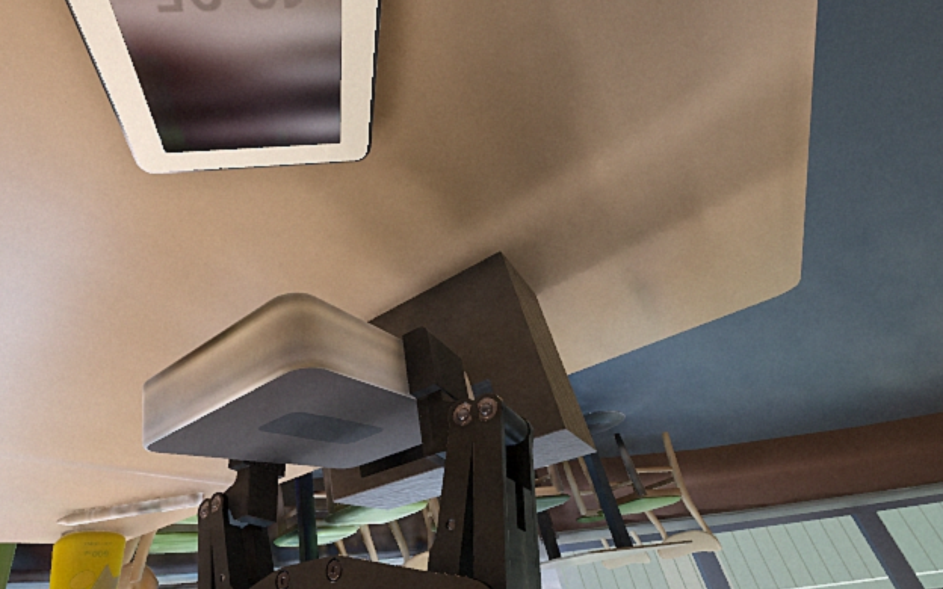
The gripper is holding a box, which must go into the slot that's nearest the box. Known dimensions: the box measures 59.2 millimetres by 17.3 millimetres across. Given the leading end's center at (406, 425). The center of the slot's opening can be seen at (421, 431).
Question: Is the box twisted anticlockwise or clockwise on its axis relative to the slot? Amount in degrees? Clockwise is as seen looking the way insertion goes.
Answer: 0°
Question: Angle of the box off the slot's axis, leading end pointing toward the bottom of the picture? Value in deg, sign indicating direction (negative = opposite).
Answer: -4
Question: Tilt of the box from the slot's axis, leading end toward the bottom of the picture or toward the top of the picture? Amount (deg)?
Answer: 4° up
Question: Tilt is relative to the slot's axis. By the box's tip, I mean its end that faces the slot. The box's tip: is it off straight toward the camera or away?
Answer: Away, by 3°.
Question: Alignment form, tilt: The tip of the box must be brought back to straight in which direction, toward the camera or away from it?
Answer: The tip must be brought back 3° toward the camera.
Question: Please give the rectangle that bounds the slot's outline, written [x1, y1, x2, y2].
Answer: [354, 378, 504, 478]
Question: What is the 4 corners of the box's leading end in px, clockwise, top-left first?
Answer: (345, 426), (465, 376), (480, 424), (353, 468)
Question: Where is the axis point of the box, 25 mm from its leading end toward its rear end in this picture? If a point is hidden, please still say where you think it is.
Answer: (367, 415)
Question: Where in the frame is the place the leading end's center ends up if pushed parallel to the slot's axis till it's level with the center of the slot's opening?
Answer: (421, 431)
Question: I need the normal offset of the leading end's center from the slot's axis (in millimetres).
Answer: 0.1
